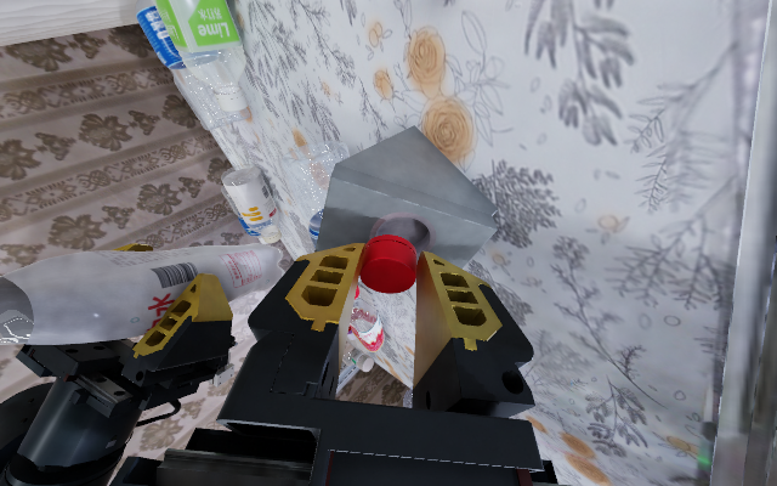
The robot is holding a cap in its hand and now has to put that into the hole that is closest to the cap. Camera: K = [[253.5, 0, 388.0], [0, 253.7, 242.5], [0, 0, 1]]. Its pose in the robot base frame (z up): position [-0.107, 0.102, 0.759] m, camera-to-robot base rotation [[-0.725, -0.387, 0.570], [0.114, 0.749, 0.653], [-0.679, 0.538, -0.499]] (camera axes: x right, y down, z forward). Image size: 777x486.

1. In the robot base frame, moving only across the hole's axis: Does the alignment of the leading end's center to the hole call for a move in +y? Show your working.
Move right ≈ 7.2 mm, along [-0.75, 0.11, -0.65]
Move away from the camera ≈ 7.7 mm, along [0.13, 0.99, 0.02]
y: 7.2 × 0.11 + 7.7 × 0.99 = 8.4 mm
=> yes

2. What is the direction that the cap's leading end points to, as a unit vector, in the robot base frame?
[0.60, -0.05, -0.79]

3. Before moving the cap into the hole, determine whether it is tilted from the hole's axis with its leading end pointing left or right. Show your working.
Leading end at x=389, y=253
10 mm back along its center line: x=388, y=267
If it were straight, that would be at x=389, y=268
The difference has a component of 1.1 px left
At about 1.9 px/mm, that's 1.1 / 1.9 = 0.6 mm
Its back end leans asin(0.6 / 10) = 3° that way, so its leading end points right
=> right

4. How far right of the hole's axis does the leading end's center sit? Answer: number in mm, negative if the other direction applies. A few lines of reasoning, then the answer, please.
Leading end at x=389, y=253, hole at x=402, y=238
Gap along the axis ≈ 20.5 mm
Pushed straight in, it lands at x=391, y=229
Its miss has a component of 11.5 px left
Scale that way ≈ 1.61 px/mm
Offset = 11.5 / 1.61 = 7.1 mm
=> -7.1

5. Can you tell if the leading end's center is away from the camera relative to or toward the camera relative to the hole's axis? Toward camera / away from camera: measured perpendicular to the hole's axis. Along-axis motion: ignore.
toward

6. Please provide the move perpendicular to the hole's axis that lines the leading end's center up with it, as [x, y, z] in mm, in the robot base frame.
[-4.4, 8.4, -4.5]

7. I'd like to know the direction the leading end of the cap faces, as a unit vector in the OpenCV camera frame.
[0.10, -0.70, 0.71]

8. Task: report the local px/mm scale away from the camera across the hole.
1.1

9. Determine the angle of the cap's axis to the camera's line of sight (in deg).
47°
